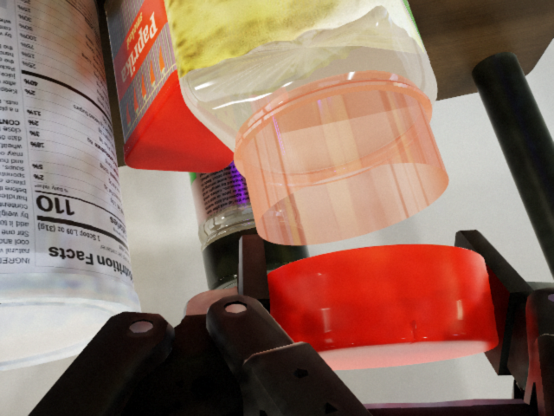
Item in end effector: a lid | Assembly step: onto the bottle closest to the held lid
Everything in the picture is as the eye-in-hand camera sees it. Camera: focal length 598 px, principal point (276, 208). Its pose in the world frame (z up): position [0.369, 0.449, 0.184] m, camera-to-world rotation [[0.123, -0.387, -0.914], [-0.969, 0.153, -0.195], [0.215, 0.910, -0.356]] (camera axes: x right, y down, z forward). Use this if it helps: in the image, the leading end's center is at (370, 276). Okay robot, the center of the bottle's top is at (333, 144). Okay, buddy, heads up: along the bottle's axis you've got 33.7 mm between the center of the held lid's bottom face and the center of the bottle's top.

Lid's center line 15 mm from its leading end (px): (377, 336)
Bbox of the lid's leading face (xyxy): [261, 243, 484, 299]
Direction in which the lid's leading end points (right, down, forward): [-0.07, -0.94, 0.35]
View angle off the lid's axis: 77°
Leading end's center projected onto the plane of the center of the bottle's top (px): (336, 157)
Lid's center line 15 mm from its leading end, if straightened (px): (386, 335)

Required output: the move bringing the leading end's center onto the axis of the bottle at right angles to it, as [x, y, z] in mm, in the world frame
[8.2, 2.6, 0.0]

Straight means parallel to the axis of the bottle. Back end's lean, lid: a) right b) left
b

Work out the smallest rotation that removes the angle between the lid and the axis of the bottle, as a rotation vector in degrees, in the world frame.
[8, 2, 0]

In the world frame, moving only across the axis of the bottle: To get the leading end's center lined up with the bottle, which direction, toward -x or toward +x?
+x

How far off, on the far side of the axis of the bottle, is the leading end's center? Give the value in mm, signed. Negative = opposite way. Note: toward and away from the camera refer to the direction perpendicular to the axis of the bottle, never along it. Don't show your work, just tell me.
8.6
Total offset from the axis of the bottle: 8.6 mm
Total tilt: 9°
